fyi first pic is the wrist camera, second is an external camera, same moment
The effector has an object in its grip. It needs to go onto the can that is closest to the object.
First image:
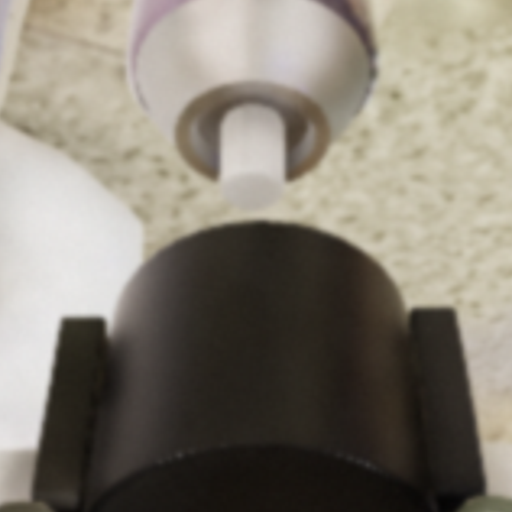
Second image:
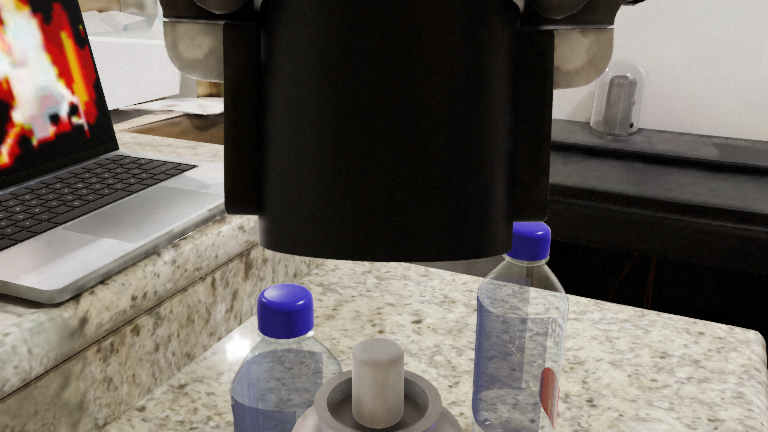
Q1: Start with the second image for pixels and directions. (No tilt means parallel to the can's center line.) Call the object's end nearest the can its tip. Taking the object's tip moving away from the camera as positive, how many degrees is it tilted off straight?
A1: -15°
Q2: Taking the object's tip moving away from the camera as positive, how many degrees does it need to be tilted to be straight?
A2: 15°
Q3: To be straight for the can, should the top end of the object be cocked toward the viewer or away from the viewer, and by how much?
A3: Toward the viewer, 15°
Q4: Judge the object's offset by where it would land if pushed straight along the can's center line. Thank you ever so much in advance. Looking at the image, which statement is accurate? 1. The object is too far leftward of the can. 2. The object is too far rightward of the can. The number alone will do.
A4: 2
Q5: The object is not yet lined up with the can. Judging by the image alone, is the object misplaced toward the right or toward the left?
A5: Toward the right
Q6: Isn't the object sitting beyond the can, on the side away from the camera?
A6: No
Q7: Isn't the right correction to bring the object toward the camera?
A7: No
